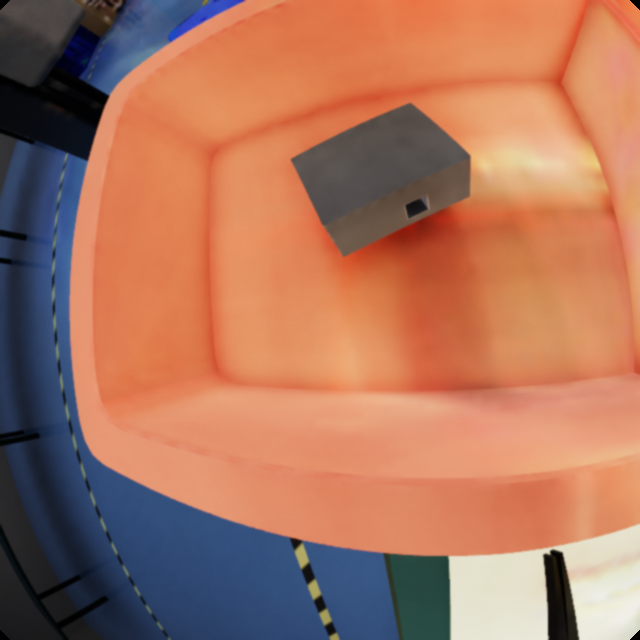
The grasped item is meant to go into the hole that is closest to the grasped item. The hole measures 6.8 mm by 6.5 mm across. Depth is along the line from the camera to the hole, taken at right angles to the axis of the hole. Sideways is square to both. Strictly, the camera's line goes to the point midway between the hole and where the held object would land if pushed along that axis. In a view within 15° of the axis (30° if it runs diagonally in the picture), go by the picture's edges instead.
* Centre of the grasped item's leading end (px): (552, 553)
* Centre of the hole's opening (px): (417, 207)
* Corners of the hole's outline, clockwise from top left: (405, 205), (426, 195), (428, 209), (408, 218)
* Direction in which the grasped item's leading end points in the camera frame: [-0.20, -0.83, 0.52]
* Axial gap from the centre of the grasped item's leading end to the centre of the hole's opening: 95.3 mm
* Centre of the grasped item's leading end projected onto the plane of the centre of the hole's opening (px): (399, 215)
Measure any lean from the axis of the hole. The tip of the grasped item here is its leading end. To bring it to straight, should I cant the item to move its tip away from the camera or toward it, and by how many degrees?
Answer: Tip toward the camera, 8°
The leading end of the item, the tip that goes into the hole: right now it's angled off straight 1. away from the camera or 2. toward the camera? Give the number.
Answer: 1
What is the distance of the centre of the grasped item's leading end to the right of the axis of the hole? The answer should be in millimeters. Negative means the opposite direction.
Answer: -5.4
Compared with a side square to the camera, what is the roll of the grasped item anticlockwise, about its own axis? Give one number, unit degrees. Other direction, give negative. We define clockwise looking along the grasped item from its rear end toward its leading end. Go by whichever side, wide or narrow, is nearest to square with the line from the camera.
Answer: -27
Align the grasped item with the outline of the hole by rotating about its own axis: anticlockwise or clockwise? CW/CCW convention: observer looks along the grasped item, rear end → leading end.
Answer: Anticlockwise
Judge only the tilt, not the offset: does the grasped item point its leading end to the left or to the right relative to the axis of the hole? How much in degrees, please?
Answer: 2° right
